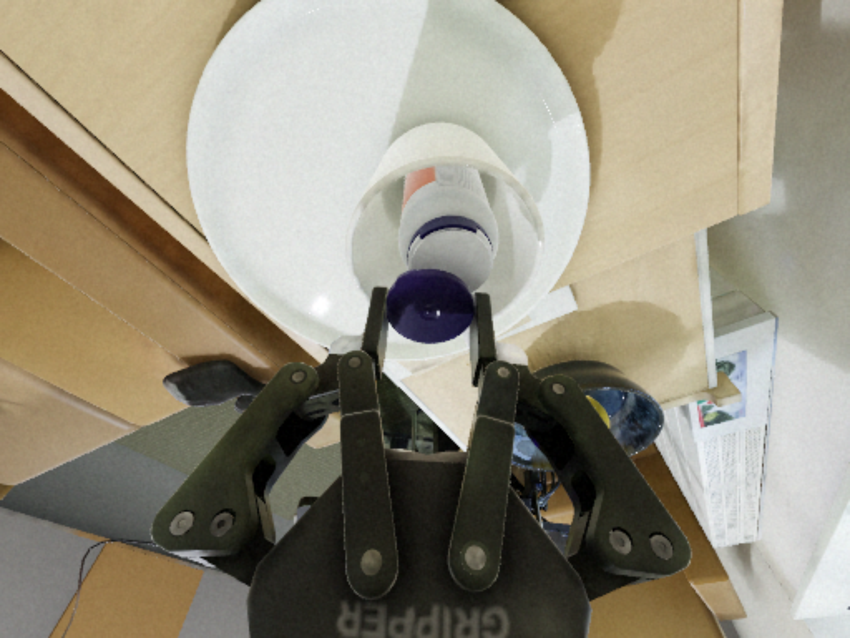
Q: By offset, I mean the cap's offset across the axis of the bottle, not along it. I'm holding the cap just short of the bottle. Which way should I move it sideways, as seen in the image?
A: Right.
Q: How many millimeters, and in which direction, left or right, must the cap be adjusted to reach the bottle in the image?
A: 10.4 mm, right
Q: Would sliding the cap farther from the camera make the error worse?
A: Yes
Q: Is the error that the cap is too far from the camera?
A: Yes
